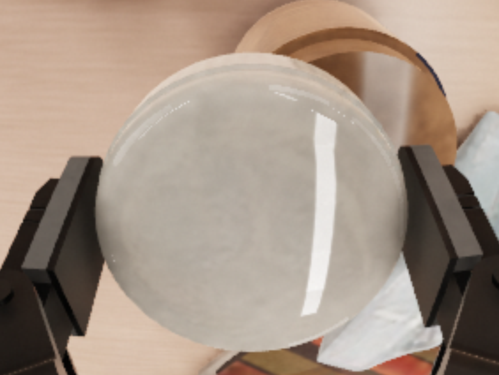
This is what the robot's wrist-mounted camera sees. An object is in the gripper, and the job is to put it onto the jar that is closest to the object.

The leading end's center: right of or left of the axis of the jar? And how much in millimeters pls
Left, 27 mm

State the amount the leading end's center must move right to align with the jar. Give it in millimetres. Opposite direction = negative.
27
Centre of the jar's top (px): (350, 163)
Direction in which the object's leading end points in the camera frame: [0.02, -0.22, 0.98]
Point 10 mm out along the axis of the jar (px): (358, 181)
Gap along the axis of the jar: 9 mm
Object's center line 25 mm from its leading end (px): (251, 243)
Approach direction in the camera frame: [0.00, -0.32, 0.95]
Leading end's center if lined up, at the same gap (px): (358, 180)
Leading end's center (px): (251, 191)
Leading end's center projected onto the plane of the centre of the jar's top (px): (250, 173)

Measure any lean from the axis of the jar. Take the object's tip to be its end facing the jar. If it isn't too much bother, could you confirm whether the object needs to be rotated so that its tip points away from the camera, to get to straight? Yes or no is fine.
No

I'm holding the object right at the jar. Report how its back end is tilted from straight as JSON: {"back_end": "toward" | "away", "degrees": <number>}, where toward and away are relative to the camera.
{"back_end": "toward", "degrees": 6.0}
